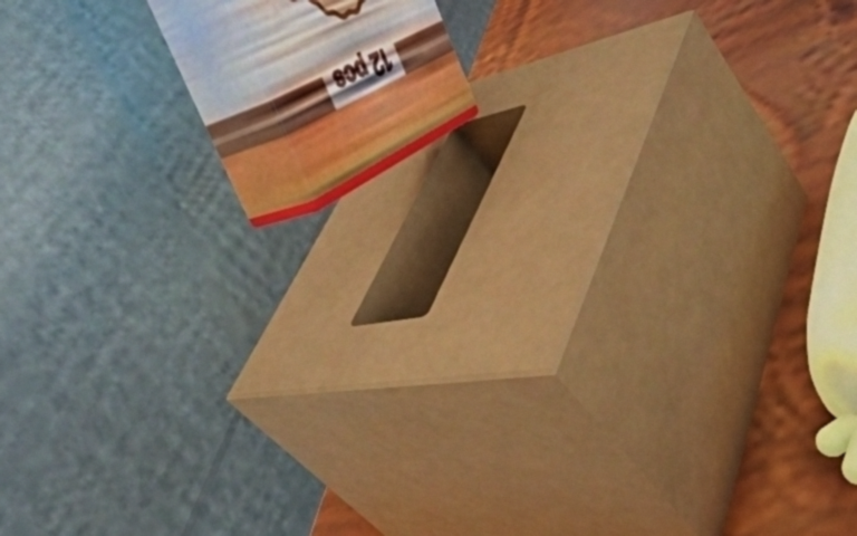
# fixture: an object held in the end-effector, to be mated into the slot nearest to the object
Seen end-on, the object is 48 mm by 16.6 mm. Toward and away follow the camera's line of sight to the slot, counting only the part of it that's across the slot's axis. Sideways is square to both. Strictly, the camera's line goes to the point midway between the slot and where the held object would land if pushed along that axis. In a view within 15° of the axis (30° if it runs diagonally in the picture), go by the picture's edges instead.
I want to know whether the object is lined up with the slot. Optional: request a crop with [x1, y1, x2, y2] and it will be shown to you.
[200, 20, 660, 480]
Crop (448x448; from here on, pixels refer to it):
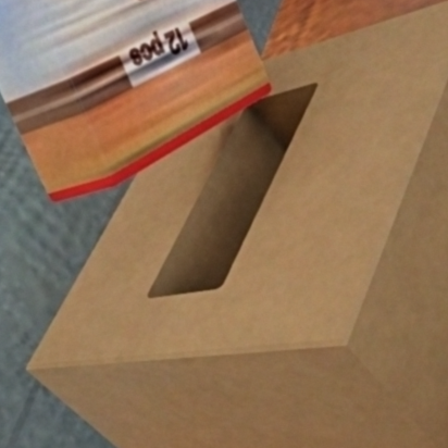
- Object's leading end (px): [169, 144]
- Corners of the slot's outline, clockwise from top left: [247, 102], [319, 81], [221, 288], [145, 298]
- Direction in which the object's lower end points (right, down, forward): [0.38, 0.90, 0.23]
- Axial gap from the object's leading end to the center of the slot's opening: 12.9 mm
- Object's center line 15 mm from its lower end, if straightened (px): [116, 84]
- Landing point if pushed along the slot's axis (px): [211, 192]
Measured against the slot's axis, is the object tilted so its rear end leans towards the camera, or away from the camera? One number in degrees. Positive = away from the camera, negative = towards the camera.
17
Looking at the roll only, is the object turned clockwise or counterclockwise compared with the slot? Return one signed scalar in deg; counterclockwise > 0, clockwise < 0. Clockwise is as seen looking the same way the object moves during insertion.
1
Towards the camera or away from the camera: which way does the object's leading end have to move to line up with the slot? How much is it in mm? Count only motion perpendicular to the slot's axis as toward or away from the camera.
4.4 mm towards
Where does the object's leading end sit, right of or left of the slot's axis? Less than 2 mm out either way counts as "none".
Left
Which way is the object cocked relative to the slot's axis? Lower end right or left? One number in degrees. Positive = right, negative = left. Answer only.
-18
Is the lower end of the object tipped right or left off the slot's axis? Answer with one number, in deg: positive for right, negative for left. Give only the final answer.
-18
